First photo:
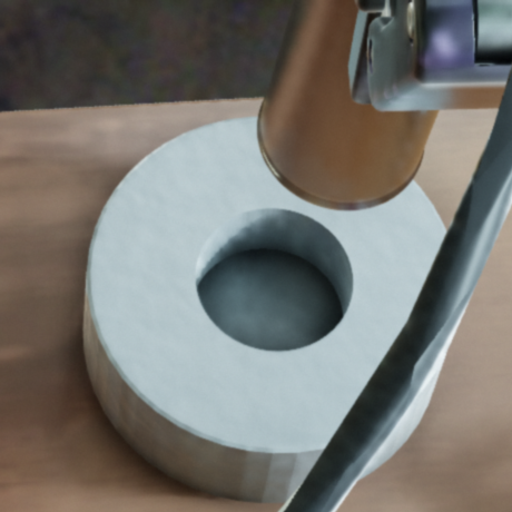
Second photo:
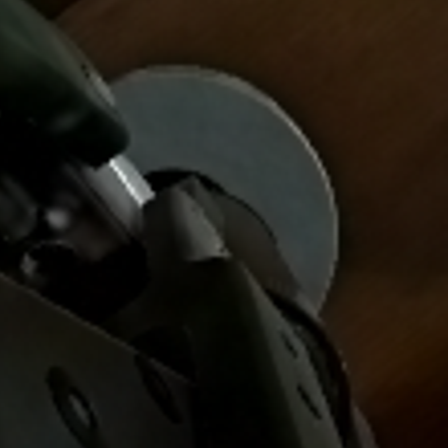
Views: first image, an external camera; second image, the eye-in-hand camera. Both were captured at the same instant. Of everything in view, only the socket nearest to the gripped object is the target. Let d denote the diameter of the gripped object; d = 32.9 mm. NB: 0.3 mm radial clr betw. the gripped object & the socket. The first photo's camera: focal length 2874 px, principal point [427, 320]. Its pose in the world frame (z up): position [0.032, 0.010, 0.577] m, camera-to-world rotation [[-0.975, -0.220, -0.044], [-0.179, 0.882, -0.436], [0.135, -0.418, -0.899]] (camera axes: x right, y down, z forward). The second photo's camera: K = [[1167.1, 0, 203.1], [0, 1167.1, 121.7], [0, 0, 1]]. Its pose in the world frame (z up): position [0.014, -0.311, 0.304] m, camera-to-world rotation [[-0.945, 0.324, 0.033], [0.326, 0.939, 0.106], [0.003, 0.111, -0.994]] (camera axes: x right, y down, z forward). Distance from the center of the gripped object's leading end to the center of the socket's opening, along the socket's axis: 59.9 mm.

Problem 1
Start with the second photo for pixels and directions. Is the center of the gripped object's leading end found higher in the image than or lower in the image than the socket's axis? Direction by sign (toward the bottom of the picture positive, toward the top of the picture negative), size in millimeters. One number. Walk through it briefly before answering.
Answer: Leading end at [194, 273], socket at [173, 237]
Gap along the axis ≈ 59.9 mm
Pushed straight in, it lands at [195, 213]
Its miss has a component of 24.4 px toward the top of the picture
Scale that way ≈ 4.11 px/mm
Offset = 24.4 / 4.11 = 5.9 mm
=> -5.9
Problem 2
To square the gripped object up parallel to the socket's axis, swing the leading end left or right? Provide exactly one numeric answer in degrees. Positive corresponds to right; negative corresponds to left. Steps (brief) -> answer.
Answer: Leading end at [194, 273]
10 mm back along its center line: [196, 285]
If it were straight, that would be at [194, 286]
The difference has a component of 2.5 px right
At about 5.57 px/mm, that's 2.5 / 5.57 = 0.4 mm
Its back end leans asin(0.4 / 10) = 2° that way, so its leading end points left
=> 2
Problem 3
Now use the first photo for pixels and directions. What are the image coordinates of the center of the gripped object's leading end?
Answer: [340, 136]
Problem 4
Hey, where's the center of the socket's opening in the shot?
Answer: [274, 278]
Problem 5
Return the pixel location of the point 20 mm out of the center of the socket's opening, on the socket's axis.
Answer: [283, 237]
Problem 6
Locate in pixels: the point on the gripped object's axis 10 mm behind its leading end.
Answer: [349, 111]
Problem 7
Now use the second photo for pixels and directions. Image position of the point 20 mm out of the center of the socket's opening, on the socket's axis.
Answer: [171, 256]
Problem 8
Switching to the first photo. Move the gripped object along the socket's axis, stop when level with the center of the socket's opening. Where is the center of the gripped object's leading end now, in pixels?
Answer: [310, 270]
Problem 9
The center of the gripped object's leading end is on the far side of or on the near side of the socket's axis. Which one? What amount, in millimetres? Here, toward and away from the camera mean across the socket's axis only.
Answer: 3.8 mm to the far side
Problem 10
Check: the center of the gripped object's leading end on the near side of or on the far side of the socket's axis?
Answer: Far side
